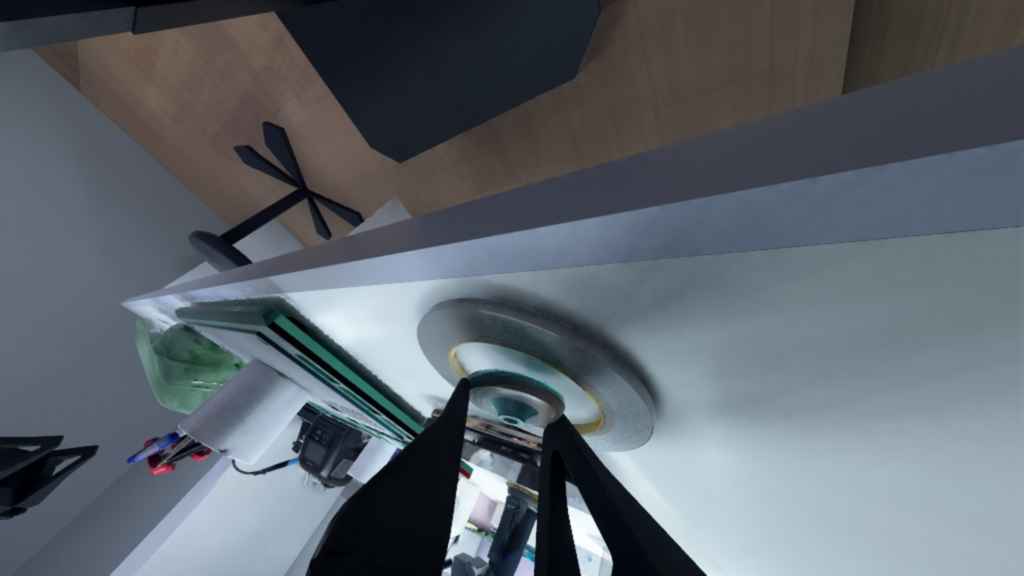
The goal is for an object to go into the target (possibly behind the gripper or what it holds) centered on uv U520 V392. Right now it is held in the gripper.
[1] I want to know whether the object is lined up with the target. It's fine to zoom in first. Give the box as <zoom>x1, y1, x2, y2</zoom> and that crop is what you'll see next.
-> <zoom>360, 160, 690, 490</zoom>
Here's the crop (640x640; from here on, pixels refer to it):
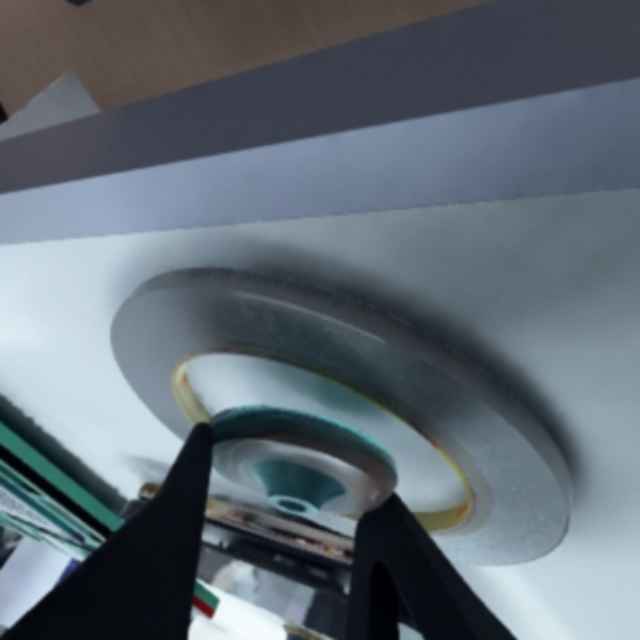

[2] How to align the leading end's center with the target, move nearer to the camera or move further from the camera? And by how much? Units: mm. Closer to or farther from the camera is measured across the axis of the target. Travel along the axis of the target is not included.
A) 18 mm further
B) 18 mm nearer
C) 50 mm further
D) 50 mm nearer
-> A

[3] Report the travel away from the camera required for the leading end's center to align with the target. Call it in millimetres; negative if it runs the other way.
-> 18

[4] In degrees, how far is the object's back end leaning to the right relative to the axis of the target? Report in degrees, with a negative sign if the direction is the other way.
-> 11

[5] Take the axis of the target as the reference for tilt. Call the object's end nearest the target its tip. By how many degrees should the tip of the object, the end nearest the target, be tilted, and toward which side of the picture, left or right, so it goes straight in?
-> 11° to the right

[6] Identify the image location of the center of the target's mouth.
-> [311, 451]

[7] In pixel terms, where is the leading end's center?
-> [302, 443]

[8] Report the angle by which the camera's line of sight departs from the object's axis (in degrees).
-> 69 deg

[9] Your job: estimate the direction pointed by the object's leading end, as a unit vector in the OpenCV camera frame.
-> [0.23, -0.75, 0.62]

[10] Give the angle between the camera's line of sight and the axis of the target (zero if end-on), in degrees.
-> 69 deg

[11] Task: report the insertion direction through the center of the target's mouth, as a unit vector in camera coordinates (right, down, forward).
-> [0.40, -0.69, 0.60]

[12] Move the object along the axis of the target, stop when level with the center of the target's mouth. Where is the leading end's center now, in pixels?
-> [312, 420]

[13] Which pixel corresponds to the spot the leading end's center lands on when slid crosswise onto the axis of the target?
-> [301, 472]

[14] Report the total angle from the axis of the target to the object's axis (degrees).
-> 11 deg
